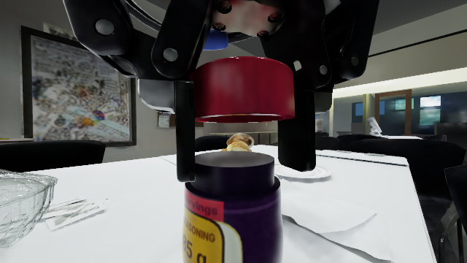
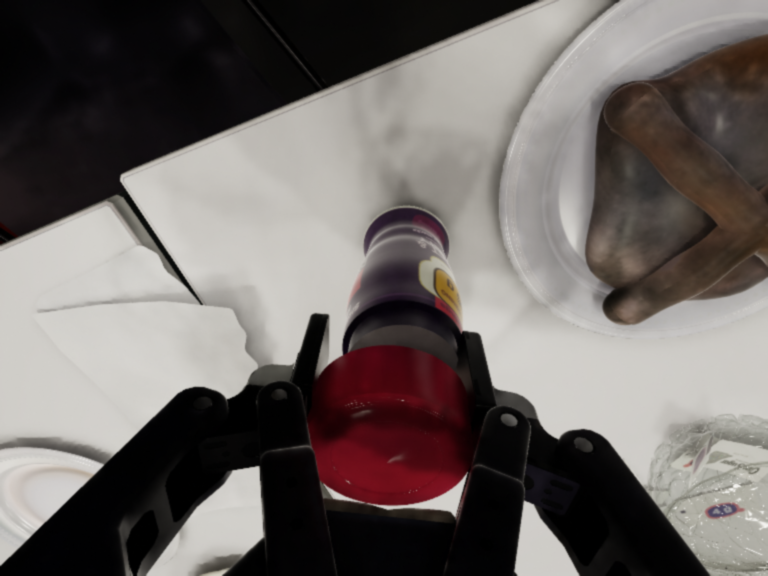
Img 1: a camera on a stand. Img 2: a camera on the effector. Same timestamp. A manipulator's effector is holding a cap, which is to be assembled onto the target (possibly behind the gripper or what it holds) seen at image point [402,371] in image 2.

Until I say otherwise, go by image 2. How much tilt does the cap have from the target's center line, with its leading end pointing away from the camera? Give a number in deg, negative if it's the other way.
-2

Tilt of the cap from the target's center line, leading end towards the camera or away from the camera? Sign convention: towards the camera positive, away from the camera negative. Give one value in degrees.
2

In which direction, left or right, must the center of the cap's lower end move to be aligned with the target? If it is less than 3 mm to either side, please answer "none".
right

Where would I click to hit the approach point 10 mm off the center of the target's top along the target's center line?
x=401, y=391

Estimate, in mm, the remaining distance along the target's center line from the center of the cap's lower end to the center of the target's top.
19.1 mm

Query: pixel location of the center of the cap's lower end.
x=389, y=404

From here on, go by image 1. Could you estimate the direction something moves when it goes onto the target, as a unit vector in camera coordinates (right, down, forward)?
[0.00, 1.00, 0.02]

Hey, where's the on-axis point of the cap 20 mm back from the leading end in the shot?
x=240, y=80

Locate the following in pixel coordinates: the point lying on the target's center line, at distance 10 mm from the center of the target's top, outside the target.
x=232, y=137

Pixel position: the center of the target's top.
x=232, y=156

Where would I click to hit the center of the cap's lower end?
x=241, y=119

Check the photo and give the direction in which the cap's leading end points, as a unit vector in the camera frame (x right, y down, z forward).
[0.02, 1.00, -0.01]

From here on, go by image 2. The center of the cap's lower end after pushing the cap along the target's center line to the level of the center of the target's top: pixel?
x=392, y=365

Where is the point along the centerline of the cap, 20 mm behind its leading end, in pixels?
x=387, y=456

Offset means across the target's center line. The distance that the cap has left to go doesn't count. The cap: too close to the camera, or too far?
Too close

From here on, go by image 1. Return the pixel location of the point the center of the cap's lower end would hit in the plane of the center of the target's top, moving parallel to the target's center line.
x=241, y=157

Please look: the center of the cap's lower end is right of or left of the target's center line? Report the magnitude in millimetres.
right, 4.5 mm

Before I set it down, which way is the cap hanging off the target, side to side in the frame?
Right
